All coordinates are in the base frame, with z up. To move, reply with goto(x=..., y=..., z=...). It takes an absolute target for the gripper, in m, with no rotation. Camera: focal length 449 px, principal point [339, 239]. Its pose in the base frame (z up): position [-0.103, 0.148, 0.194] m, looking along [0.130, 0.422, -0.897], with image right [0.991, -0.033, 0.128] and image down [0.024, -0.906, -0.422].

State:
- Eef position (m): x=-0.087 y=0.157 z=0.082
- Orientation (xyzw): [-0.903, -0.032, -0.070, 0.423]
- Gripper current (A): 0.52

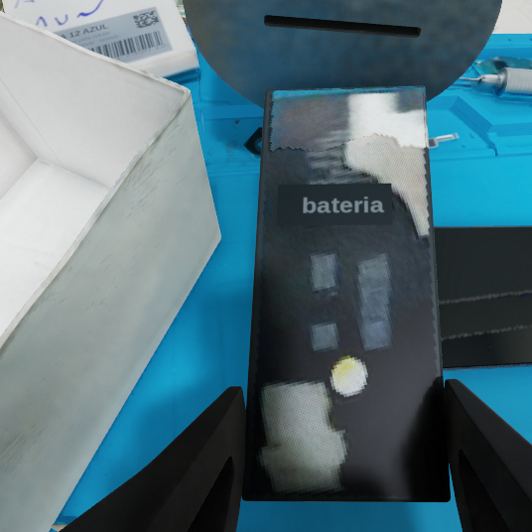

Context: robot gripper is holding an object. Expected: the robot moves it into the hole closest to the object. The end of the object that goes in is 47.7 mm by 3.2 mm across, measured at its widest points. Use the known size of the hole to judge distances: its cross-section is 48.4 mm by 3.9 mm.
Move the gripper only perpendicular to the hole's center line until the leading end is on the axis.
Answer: goto(x=-0.087, y=0.157, z=0.087)
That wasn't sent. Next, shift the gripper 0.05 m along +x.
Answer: goto(x=-0.037, y=0.157, z=0.082)
